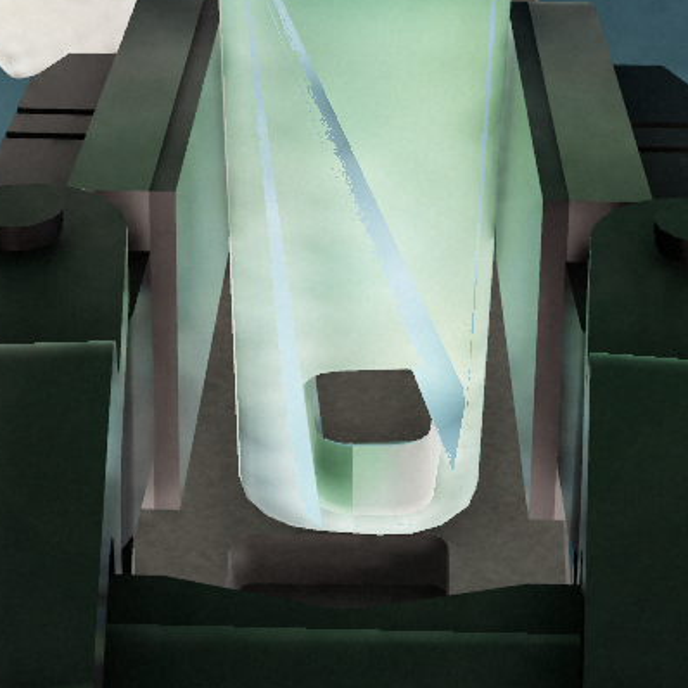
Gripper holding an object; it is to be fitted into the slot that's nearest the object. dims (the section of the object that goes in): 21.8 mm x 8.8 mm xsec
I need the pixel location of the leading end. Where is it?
(362, 498)
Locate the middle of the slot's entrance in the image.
(337, 579)
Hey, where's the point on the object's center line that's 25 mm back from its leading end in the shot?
(365, 342)
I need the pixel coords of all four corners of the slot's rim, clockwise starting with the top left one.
(230, 533), (448, 535), (449, 626), (223, 624)
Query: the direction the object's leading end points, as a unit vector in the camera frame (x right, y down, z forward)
[-0.01, 0.75, 0.66]
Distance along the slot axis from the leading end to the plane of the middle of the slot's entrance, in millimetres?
19.9 mm
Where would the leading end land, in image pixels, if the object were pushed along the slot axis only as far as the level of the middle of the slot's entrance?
(366, 594)
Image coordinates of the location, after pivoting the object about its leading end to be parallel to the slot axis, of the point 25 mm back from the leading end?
(356, 355)
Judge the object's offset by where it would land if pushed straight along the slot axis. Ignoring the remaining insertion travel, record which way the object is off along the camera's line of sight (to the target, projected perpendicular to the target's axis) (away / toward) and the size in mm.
Toward, 1.8 mm
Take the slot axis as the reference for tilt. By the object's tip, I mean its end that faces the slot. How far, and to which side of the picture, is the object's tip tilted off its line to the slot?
1.9° to the left
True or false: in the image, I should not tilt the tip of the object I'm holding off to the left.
True
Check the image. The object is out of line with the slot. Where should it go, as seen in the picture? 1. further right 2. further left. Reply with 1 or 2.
2
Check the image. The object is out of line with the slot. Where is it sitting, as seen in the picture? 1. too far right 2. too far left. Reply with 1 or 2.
1
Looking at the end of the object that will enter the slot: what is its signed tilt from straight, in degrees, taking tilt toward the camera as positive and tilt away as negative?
3.0°
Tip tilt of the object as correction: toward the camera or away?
As correction, the tip should be tilted 3.0° away from the camera.
